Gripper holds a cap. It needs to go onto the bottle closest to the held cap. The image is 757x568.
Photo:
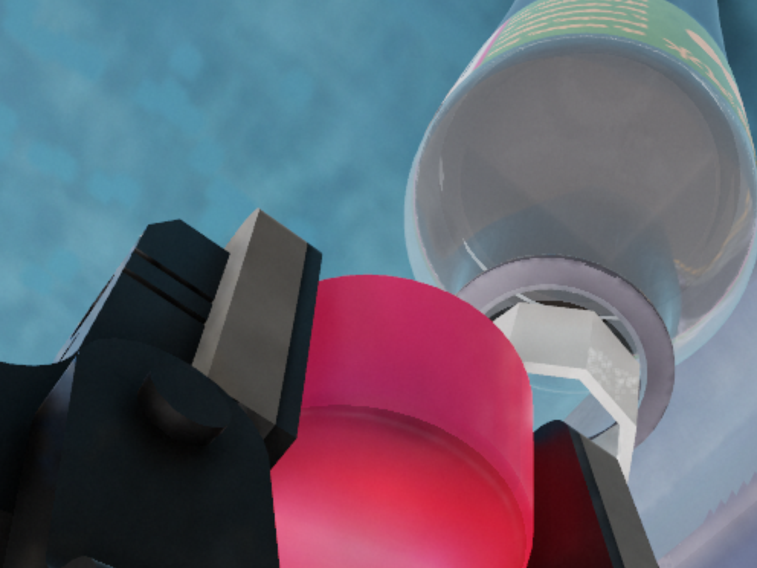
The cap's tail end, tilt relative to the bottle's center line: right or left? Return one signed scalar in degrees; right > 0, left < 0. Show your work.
Leading end at [378, 407]
10 mm back along its center line: [367, 474]
If it were straight, that would be at [354, 462]
The difference has a component of 15.1 px right
At about 11.13 px/mm, that's 15.1 / 11.13 = 1.4 mm
Its tail end leans asin(1.4 / 10) = 8° that way, so its leading end points left
Final answer: 8
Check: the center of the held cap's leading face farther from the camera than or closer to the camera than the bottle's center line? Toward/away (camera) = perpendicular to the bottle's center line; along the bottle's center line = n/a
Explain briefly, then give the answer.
Leading end at [378, 407], bottle at [535, 448]
Gap along the axis ≈ 23.3 mm
Pushed straight on, it lands at [422, 307]
Its miss has a component of 102.3 px closer to the camera
Scale that way ≈ 7.46 px/mm
Offset = 102.3 / 7.46 = 13.7 mm
Final answer: closer
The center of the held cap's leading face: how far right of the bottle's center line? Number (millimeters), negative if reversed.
-17.4
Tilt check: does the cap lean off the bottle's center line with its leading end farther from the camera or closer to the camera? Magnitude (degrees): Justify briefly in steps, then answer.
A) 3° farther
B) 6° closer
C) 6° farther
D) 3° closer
Leading end at [378, 407]
10 mm back along its center line: [367, 474]
If it were straight, that would be at [354, 462]
The difference has a component of 9.3 px farther from the camera
At about 9.15 px/mm, that's 9.3 / 9.15 = 1.0 mm
Its tail end leans asin(1.0 / 10) = 6° that way, so its leading end points closer to the camera
Final answer: B
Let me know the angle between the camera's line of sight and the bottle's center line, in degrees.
32°
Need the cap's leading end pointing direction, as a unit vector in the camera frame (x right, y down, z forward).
[0.06, -0.60, 0.80]
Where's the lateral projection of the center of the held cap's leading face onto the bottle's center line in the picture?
[513, 566]
